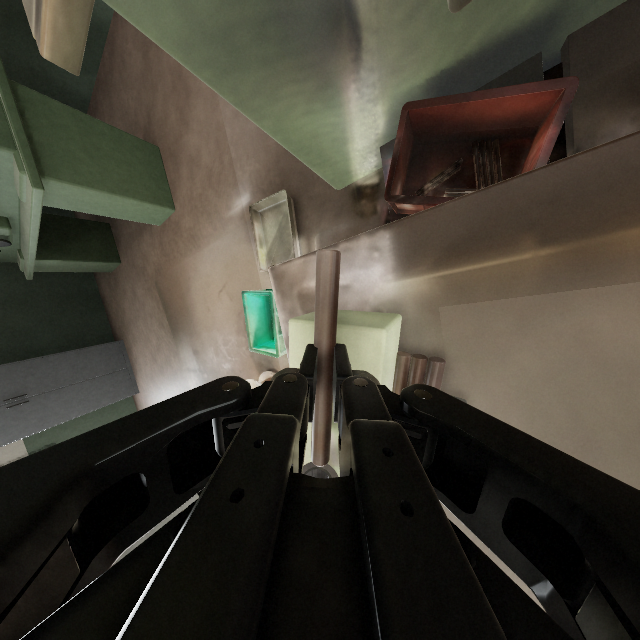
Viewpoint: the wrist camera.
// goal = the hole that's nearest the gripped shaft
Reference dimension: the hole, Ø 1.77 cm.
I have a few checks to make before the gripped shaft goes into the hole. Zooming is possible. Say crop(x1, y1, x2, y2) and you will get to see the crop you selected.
crop(260, 410, 400, 550)
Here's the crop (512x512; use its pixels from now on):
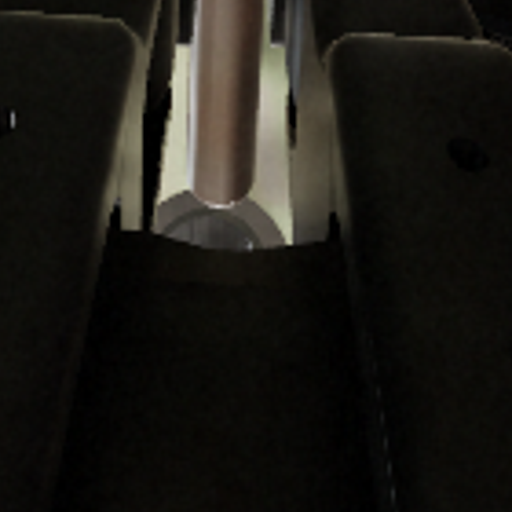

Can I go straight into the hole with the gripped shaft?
Yes. It's lined up and straight, so push it straight in.

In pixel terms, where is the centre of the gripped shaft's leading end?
[220, 176]

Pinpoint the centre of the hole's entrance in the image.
[207, 265]

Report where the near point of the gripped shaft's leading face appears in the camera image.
[220, 210]

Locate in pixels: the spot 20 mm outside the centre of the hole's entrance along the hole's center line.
[209, 175]

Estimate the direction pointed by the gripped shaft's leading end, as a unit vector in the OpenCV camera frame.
[-0.03, 0.98, 0.22]

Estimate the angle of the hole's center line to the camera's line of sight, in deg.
36

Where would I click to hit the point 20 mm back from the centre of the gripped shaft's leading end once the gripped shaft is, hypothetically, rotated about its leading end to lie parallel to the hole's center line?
[222, 80]

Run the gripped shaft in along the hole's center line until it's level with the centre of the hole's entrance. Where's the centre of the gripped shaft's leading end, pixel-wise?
[218, 259]
